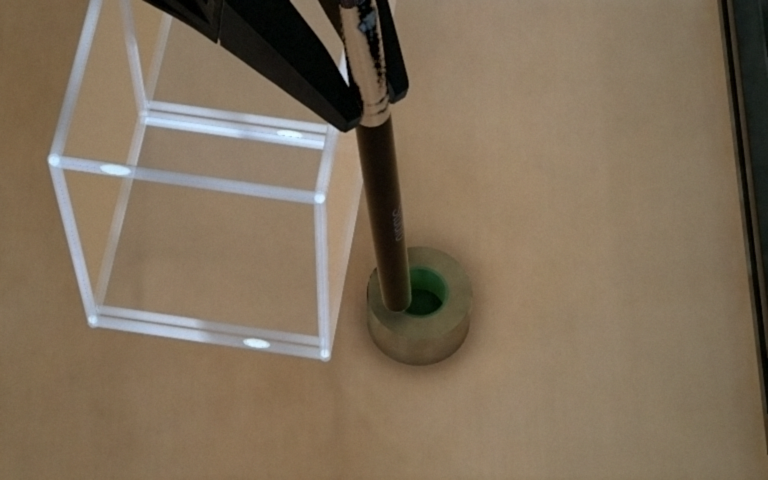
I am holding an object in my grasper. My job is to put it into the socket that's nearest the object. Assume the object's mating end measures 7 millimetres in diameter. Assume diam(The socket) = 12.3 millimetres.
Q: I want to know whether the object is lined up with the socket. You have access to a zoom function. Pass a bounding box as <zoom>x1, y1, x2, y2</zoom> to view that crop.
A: <zoom>310, 190, 490, 370</zoom>
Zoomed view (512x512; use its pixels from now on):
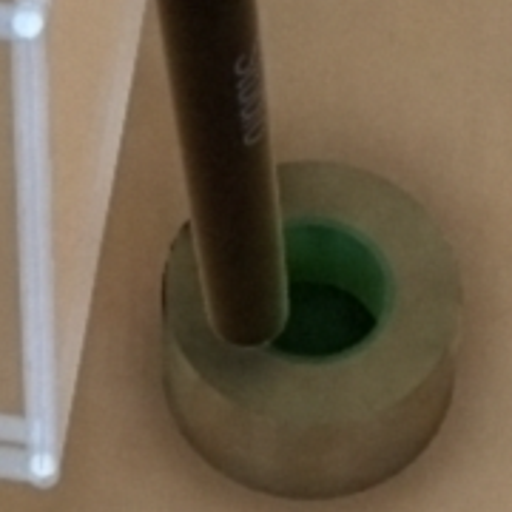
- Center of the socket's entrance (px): x=312, y=290
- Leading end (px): x=249, y=320
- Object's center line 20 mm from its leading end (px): x=232, y=203
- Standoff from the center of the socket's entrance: 2 mm
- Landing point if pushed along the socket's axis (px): x=248, y=329
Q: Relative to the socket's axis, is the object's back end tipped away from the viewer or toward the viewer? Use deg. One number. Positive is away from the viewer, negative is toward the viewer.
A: +1
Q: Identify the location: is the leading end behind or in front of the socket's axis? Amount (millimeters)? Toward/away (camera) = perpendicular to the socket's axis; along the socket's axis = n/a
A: In front, 4 mm
